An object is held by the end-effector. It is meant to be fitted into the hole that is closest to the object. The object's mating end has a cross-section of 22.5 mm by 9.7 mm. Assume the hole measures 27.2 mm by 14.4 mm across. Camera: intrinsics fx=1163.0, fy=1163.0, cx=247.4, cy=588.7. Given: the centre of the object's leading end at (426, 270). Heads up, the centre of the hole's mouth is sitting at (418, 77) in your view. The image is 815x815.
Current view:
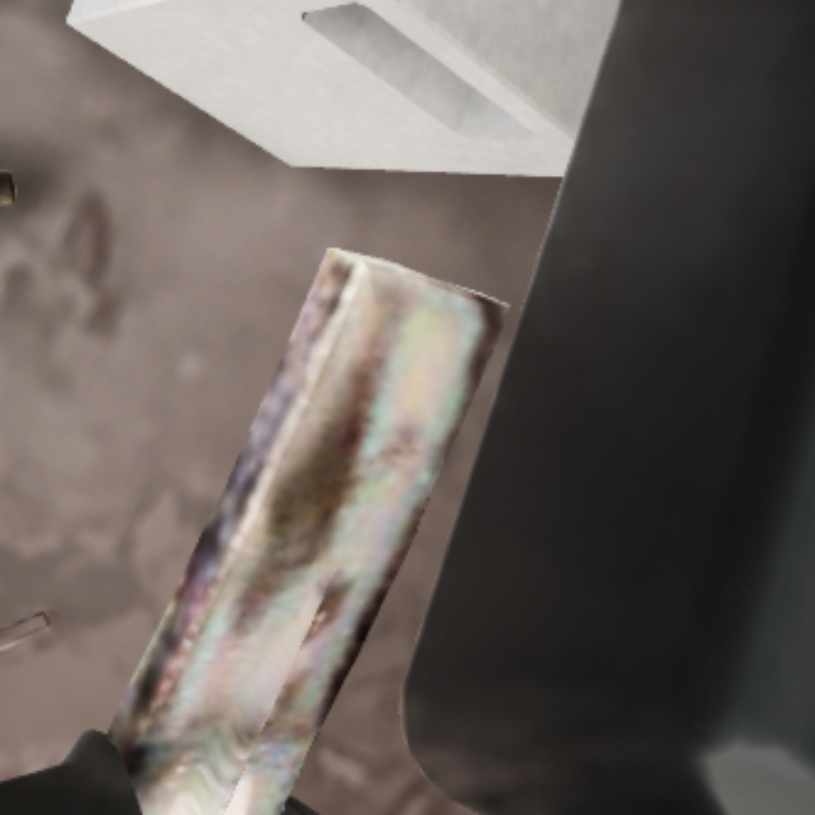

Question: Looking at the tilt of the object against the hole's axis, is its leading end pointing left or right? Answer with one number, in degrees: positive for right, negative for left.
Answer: -2
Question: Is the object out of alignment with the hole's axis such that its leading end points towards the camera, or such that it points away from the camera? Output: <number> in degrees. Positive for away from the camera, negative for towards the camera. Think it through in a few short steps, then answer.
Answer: If it were straight, the object would be seen about 80° from end-on
It's seen about 91° from end-on
Its tail end leans 91 - 80 = 11° away from the camera, so its leading end points towards the camera
So: -11
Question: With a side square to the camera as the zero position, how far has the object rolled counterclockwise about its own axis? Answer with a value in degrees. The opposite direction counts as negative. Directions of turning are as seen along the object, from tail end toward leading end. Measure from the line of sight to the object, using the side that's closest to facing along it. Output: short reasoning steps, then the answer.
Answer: Across its leading end, its midline runs from (352, 239) to (494, 298)
Square to the camera, that would run from (339, 233) to (513, 307)
So it's rolled about 35° clockwise
So: -35
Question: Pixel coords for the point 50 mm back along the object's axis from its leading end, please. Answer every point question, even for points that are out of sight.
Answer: (260, 650)
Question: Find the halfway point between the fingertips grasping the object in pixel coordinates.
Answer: (174, 801)
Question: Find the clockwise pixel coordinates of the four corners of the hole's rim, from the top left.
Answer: (291, 14), (362, 1), (543, 140), (464, 139)
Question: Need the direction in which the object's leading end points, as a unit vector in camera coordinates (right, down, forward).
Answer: [0.37, -0.87, -0.31]
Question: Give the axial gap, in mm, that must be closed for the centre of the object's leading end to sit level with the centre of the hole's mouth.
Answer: 17.8 mm
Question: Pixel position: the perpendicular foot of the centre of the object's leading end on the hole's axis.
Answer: (349, 230)
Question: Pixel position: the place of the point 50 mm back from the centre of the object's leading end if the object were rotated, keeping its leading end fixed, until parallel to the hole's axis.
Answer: (242, 665)
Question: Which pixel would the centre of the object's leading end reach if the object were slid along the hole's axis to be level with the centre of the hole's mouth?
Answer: (496, 120)
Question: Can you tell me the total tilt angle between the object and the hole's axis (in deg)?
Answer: 11°
